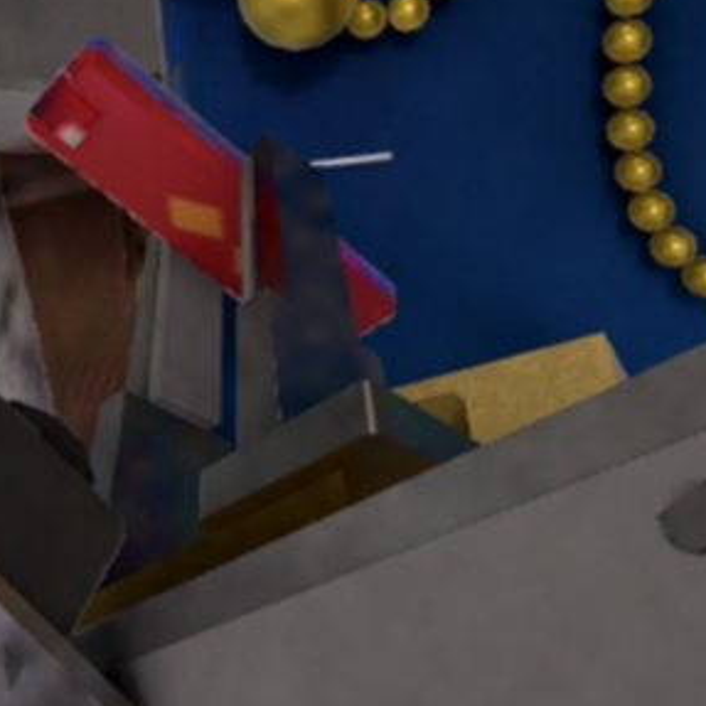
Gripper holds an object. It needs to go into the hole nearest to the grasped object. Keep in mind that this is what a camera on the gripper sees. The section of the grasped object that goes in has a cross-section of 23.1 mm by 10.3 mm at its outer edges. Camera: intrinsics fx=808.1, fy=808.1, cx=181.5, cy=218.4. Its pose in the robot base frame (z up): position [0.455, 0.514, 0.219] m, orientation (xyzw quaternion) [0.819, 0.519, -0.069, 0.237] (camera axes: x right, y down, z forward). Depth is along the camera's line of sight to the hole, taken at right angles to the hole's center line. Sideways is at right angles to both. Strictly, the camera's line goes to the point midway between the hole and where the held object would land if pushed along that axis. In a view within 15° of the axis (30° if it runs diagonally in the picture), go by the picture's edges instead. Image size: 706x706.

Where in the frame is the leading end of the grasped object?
(358, 328)
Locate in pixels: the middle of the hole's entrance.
(409, 431)
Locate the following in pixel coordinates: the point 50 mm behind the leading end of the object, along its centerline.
(180, 179)
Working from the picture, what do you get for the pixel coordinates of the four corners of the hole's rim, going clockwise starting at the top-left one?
(351, 417), (462, 388), (473, 446), (356, 472)
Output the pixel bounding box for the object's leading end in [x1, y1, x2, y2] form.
[318, 287, 400, 367]
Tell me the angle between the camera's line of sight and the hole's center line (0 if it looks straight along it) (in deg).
35°
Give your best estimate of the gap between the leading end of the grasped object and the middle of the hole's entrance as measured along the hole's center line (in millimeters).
25.9 mm
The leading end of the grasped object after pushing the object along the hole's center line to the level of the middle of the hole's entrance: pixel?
(409, 386)
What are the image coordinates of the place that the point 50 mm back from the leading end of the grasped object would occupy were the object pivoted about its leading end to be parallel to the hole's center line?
(229, 179)
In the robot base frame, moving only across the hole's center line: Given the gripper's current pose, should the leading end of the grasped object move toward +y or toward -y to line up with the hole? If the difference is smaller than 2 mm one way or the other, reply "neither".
neither
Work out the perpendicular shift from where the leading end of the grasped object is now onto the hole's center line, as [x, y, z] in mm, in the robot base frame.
[5.5, -1.5, 9.2]
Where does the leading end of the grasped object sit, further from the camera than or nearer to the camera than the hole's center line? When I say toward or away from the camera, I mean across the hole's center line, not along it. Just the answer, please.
further
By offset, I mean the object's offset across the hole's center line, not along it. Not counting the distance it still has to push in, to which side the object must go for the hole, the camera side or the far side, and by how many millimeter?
To the camera side, 8.6 mm.
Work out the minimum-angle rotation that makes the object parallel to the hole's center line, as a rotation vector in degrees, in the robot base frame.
[-8, 12, -14]
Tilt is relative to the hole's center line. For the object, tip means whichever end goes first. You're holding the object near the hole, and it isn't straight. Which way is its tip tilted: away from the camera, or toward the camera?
toward
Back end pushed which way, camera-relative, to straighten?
Toward the camera.
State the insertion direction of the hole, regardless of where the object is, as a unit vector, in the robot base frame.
[0.86, 0.00, -0.51]
